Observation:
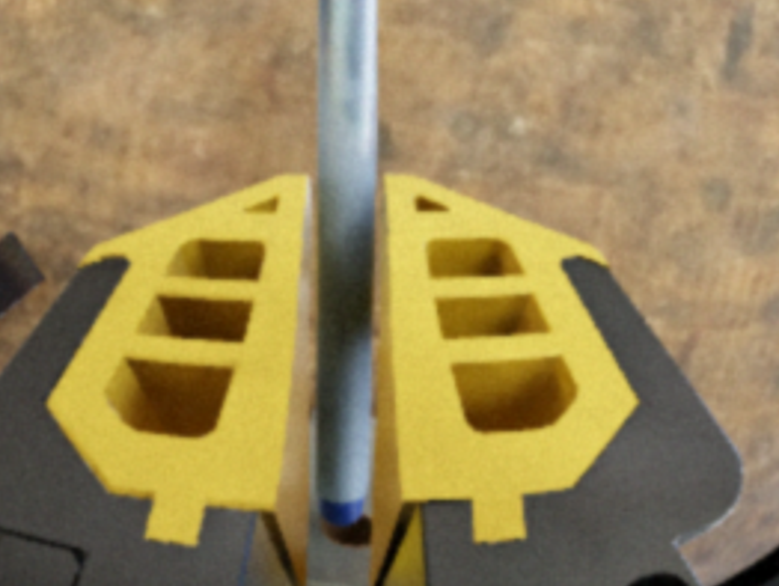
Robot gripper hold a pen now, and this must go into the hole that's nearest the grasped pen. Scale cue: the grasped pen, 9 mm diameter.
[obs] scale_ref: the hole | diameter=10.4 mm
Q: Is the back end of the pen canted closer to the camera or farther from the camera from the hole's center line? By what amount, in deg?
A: 3° closer
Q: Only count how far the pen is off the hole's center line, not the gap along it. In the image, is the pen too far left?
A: Yes
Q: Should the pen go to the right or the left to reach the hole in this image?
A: The right
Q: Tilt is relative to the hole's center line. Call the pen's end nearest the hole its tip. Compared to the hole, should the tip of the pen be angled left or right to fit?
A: Left.
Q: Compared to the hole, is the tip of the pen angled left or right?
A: Right.
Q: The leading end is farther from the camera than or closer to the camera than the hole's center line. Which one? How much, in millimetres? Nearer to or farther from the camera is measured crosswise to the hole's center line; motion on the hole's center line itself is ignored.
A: 0 mm
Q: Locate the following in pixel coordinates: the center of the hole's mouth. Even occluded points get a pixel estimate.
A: (352, 528)
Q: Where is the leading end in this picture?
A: (340, 516)
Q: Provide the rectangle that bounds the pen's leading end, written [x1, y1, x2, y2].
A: [319, 503, 361, 528]
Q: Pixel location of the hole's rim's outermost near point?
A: (347, 545)
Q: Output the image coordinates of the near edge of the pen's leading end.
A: (337, 528)
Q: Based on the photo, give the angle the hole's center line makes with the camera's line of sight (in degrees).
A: 51
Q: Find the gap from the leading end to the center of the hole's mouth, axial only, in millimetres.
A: 2
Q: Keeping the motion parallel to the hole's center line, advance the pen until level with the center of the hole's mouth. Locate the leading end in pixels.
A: (338, 524)
